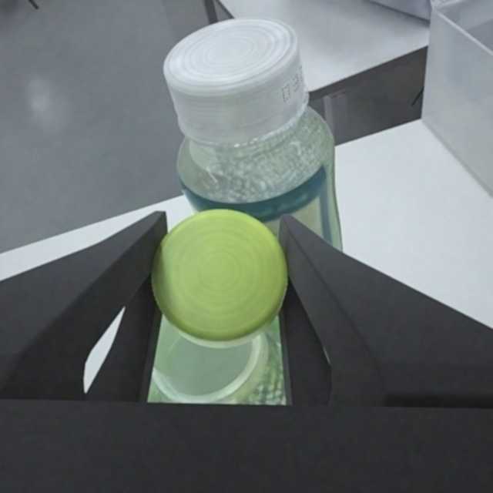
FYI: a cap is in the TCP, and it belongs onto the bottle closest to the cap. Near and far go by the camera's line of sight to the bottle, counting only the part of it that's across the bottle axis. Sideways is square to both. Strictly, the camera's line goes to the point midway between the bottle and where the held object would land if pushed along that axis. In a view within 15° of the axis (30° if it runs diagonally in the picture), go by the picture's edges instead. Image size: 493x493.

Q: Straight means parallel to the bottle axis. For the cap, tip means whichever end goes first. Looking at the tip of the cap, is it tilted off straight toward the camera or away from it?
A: Away
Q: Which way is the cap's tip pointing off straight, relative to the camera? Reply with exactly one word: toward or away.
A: away
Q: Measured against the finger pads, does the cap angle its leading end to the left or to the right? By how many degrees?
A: 0.8 degrees right
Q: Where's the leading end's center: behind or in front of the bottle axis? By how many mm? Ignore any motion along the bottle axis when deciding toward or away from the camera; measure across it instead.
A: 2 mm behind
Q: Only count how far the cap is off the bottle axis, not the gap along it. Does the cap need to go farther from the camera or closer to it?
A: Closer to the camera, by 2 mm.
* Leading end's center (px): (221, 283)
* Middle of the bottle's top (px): (192, 327)
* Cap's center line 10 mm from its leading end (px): (219, 273)
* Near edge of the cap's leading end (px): (249, 341)
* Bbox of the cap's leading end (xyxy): [157, 224, 284, 348]
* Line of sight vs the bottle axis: 34.8 degrees
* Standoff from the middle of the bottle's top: 8 mm
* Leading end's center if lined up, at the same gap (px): (182, 311)
